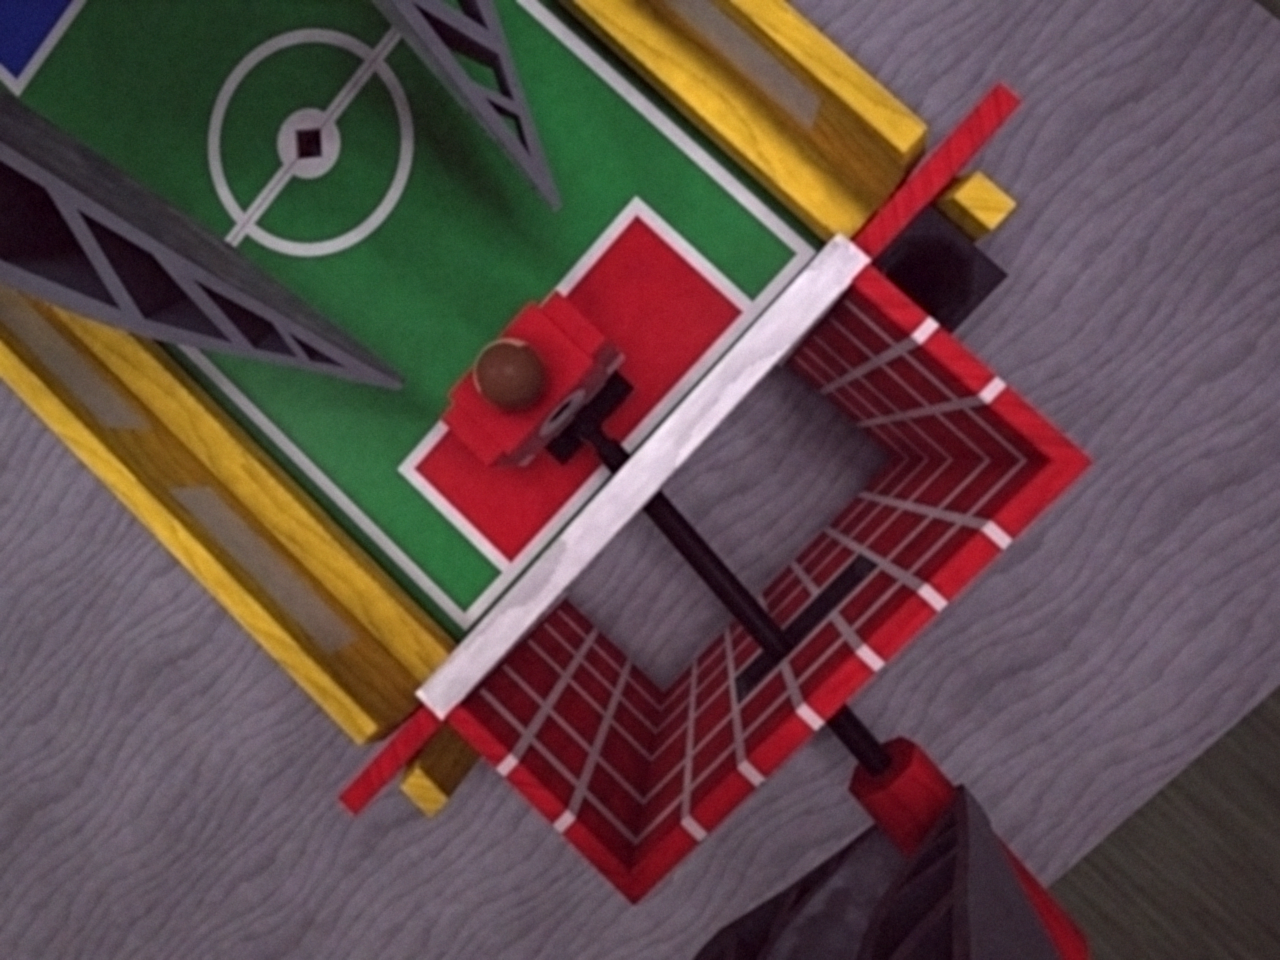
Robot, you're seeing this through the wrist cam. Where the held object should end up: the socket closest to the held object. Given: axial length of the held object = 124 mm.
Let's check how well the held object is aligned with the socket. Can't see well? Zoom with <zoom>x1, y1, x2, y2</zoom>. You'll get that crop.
<zoom>530, 350, 650, 470</zoom>
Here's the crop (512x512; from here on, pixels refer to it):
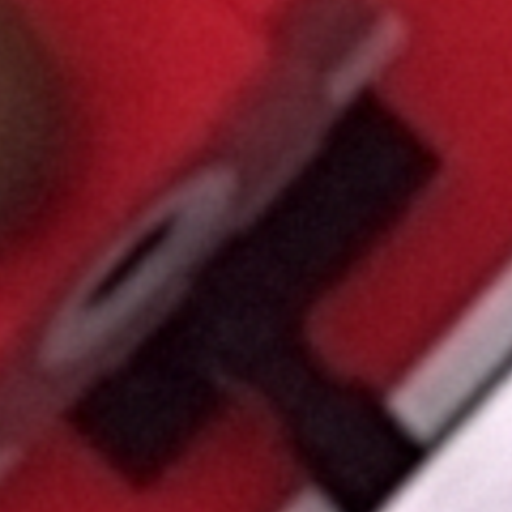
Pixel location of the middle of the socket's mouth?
(137, 267)
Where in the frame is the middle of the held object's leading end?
(207, 280)
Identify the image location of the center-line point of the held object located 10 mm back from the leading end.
(348, 443)
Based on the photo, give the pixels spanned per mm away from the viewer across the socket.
5.0
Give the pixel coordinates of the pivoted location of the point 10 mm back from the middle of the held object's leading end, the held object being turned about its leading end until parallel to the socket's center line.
(366, 429)
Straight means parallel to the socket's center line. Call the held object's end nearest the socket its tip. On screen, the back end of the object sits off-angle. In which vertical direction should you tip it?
Up
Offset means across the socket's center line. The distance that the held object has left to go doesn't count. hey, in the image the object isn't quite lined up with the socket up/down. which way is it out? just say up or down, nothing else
up
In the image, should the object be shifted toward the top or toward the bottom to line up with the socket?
Toward the bottom
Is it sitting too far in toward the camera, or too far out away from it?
Too far out away from it
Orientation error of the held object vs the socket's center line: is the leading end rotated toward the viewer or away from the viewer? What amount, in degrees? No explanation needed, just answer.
away, 5°
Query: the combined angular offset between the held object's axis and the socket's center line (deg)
8°
